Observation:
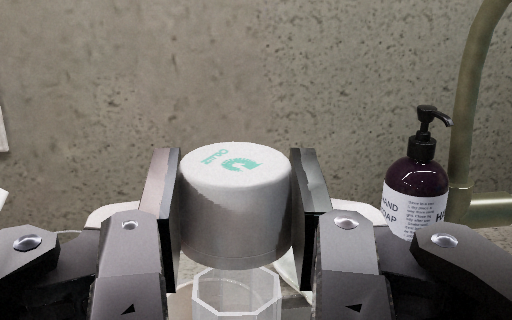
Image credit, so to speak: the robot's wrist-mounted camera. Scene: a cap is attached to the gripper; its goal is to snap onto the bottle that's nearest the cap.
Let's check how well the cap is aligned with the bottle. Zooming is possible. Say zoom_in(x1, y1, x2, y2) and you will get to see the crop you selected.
zoom_in(100, 70, 350, 320)
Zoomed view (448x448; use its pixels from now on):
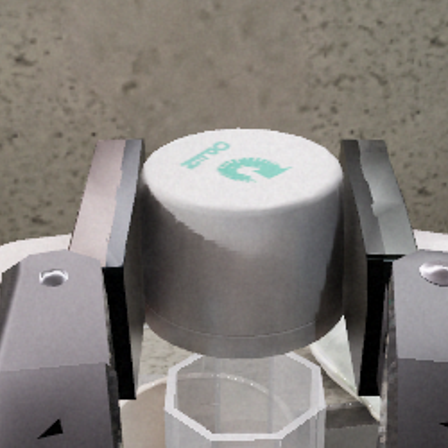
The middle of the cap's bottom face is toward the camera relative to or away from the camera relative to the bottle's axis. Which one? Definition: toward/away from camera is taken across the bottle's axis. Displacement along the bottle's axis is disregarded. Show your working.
Lower end at (242, 298), bottle at (245, 387)
Gap along the axis ≈ 15.4 mm
Pushed straight on, it lands at (242, 378)
Its miss has a component of 9.5 px away from the camera
Scale that way ≈ 3.79 px/mm
Offset = 9.5 / 3.79 = 2.5 mm
So: Away
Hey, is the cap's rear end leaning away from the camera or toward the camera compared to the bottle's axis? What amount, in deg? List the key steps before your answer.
If it were straight, the cap would be seen about 58° from end-on
It's seen about 57° from end-on
Its rear end leans 58 - 57 = 1° toward the camera, so its lower end points away from the camera
So: Toward, 1 deg
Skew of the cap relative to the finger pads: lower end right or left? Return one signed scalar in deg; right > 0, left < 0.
0
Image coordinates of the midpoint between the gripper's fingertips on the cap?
(242, 193)
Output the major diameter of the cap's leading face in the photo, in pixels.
207 px
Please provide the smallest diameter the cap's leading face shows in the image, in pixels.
114 px
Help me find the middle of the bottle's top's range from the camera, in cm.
15.8 cm
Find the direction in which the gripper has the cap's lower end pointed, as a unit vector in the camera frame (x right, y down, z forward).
[-0.01, 0.91, 0.42]
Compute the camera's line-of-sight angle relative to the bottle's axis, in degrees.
53 deg
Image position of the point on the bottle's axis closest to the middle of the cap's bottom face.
(244, 306)
